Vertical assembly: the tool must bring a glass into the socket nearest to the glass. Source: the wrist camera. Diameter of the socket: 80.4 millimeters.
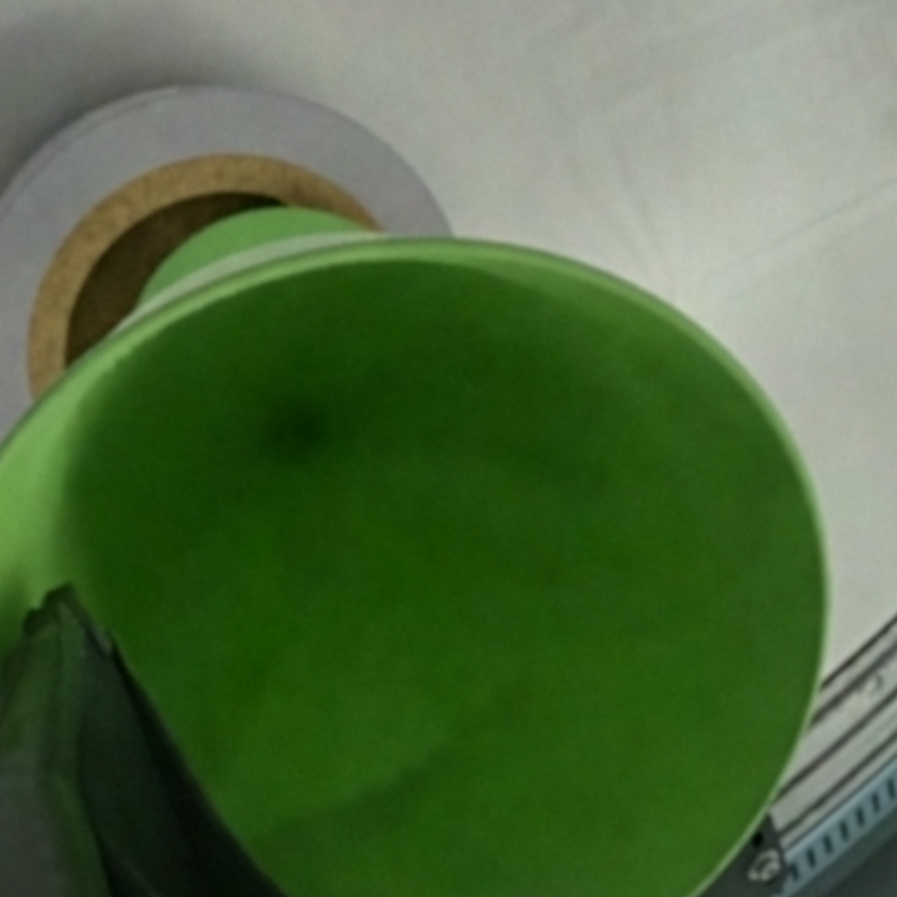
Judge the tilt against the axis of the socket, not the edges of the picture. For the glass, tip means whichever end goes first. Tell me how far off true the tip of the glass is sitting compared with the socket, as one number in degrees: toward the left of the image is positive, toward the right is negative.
-11°
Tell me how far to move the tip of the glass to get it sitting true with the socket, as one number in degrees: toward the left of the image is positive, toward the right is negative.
11°
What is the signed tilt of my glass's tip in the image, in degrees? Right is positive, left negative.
11°
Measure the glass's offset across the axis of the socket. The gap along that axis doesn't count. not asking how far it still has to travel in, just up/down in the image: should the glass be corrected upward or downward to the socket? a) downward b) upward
b
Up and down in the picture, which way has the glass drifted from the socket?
Down
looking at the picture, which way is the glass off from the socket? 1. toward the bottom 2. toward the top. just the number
1
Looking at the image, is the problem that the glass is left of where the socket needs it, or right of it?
It's right of it.
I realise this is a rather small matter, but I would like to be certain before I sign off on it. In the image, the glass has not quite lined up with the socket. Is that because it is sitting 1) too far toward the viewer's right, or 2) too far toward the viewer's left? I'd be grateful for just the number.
1
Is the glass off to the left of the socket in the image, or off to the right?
It's off to the right.
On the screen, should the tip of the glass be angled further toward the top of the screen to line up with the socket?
Yes
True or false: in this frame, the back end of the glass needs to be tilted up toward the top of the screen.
False
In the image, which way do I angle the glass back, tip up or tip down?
Tip up
